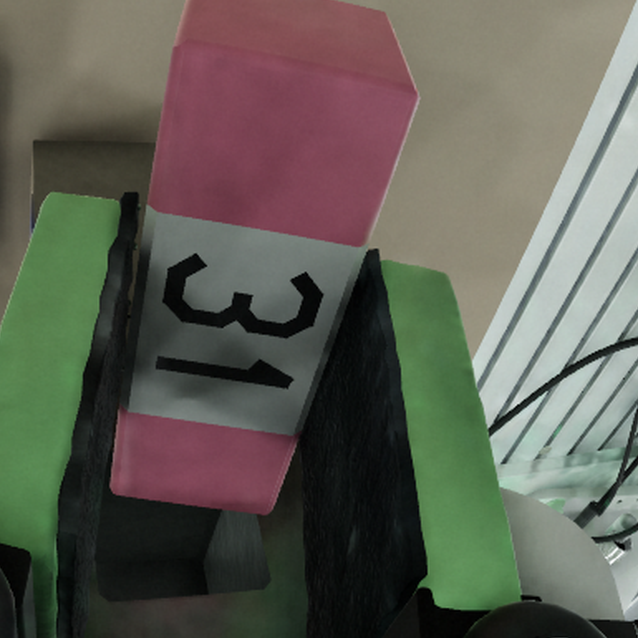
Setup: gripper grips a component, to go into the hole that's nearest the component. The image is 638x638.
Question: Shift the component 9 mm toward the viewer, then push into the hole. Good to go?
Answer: Not yet. Tilt the component's tail end 6.2° toward the viewer, pivoting on its leading end. Roll it 13.1° anticlockwise, as seen from its tail end. Then make that move, and guide it straight in.

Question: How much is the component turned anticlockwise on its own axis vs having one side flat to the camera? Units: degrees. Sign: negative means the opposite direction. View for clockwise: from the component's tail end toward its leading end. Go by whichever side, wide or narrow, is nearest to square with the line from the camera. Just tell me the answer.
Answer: +6.5

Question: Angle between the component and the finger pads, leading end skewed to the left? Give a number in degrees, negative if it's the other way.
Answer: -0.1
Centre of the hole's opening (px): (175, 519)
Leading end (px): (194, 448)
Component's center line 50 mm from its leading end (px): (287, 63)
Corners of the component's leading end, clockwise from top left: (126, 382), (270, 403), (271, 520), (108, 499)
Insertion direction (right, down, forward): [-0.23, 0.62, 0.75]
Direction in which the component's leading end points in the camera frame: [-0.22, 0.70, 0.68]
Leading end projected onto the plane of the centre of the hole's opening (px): (191, 461)
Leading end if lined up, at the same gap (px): (178, 507)
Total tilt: 6.4°
